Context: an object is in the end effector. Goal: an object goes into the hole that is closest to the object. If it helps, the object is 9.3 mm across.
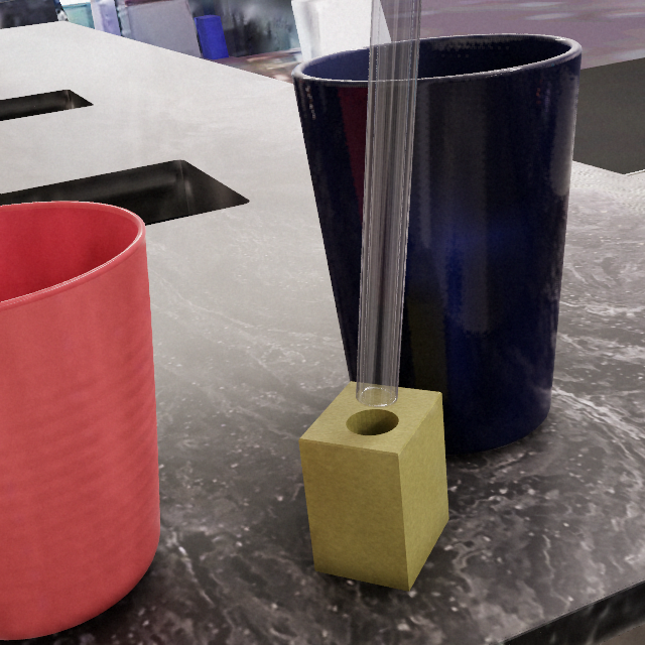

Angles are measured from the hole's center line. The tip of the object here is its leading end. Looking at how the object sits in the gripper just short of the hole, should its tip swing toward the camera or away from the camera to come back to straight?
Its tip should swing 3° toward the camera.

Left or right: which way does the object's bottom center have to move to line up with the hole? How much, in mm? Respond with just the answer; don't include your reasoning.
left, 1.5 mm

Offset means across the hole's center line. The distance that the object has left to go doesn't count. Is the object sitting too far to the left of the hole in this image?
No

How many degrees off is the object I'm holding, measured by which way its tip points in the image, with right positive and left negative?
-7°

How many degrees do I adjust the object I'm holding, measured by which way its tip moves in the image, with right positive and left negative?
7°

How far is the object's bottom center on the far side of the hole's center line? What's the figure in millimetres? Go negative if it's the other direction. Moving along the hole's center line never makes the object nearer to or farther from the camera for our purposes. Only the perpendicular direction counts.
-4.4

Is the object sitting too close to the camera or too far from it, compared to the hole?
Too close

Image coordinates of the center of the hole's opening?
(372, 422)

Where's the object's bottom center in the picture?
(376, 397)

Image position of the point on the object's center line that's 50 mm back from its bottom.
(387, 179)

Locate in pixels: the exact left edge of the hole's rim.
(345, 424)

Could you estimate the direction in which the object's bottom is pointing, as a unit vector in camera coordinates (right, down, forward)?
[-0.02, 0.90, 0.44]

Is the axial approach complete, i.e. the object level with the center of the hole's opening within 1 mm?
no

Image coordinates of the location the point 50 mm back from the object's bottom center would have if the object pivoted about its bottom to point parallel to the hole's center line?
(357, 177)

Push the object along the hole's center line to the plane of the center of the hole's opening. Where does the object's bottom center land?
(379, 430)
